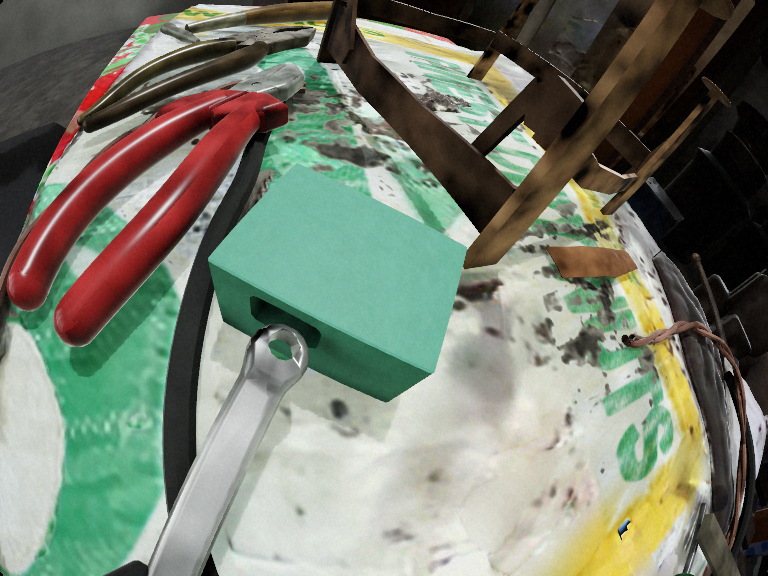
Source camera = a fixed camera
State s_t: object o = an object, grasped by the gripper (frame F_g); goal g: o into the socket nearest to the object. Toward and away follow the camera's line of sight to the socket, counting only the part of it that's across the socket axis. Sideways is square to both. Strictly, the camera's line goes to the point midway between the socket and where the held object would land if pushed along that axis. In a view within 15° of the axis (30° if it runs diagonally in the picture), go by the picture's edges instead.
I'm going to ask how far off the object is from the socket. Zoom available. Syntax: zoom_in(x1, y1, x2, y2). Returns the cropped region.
zoom_in(100, 216, 460, 576)
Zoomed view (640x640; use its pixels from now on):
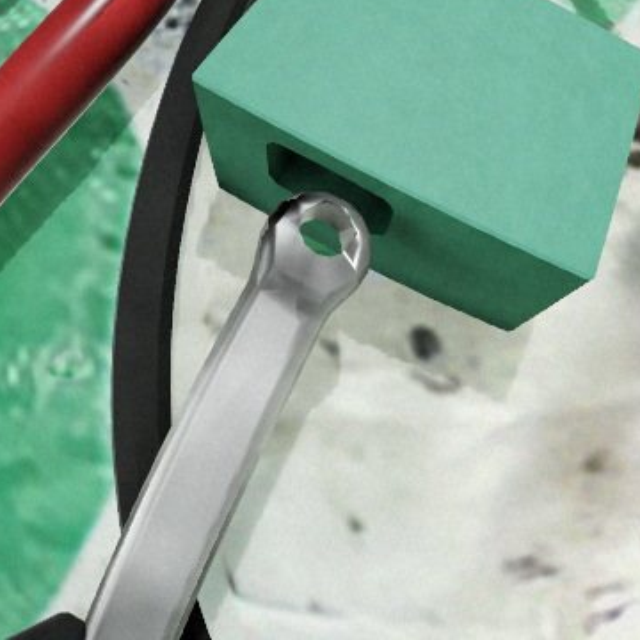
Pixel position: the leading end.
(339, 205)
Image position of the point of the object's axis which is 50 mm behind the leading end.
(161, 558)
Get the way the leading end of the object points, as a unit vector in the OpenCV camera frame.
[0.33, -0.75, 0.57]
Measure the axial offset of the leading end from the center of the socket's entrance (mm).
2.6 mm
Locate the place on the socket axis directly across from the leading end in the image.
(318, 206)
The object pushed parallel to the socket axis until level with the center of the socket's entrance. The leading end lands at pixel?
(348, 189)
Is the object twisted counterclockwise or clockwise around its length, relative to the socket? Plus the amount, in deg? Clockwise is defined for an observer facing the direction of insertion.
clockwise, 10°
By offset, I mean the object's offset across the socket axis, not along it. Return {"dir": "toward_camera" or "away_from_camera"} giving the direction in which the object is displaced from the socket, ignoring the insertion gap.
{"dir": "toward_camera"}
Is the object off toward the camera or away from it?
toward
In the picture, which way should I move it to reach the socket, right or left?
left
